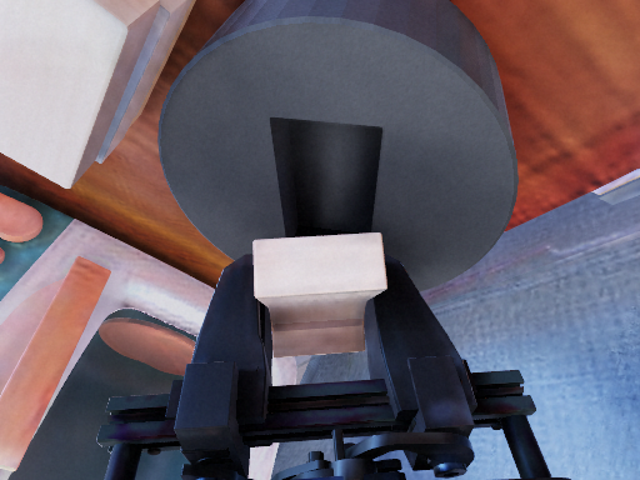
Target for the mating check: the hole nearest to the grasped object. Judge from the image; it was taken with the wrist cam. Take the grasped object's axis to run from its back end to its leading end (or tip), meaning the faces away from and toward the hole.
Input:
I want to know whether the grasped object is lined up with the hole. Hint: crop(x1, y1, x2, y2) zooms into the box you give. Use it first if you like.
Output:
crop(160, 0, 530, 370)
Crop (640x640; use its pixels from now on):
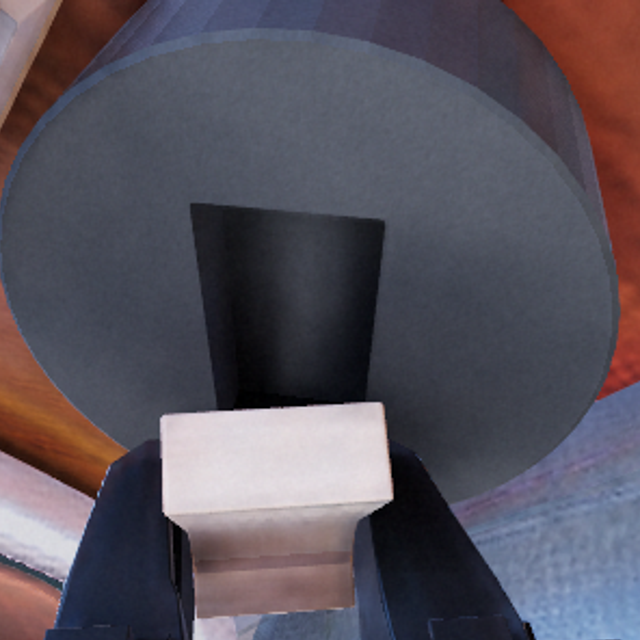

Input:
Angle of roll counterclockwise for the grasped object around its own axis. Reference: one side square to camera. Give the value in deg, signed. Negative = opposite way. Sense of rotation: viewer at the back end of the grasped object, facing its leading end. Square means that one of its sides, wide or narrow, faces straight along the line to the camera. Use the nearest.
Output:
-2

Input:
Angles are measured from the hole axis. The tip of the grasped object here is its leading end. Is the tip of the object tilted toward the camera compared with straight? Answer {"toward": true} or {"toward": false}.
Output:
{"toward": true}

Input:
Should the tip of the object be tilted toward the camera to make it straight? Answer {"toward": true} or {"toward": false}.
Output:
{"toward": false}

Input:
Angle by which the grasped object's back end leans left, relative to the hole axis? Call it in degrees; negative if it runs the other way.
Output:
-18

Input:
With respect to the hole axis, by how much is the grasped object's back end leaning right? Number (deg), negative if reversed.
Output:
18

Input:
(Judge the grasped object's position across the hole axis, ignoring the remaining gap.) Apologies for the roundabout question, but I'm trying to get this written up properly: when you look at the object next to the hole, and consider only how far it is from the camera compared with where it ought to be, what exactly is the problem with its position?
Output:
It's too far from the camera

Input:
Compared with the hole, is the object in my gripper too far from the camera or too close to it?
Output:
It's too far from the camera.

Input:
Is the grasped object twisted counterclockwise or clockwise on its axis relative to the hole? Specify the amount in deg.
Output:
clockwise, 5°

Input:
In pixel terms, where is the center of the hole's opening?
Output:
(287, 354)

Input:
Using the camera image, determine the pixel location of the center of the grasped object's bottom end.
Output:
(267, 450)

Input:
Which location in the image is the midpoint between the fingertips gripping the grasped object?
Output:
(268, 478)

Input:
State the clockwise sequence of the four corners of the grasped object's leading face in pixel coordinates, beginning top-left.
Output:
(159, 413), (384, 400), (332, 471), (196, 480)

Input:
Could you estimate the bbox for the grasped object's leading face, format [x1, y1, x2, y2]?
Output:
[159, 400, 384, 480]

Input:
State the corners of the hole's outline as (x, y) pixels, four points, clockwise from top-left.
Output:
(188, 202), (386, 219), (358, 463), (222, 443)

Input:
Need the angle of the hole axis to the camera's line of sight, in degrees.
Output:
45°

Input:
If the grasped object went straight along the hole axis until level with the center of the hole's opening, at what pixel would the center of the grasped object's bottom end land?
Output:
(287, 373)
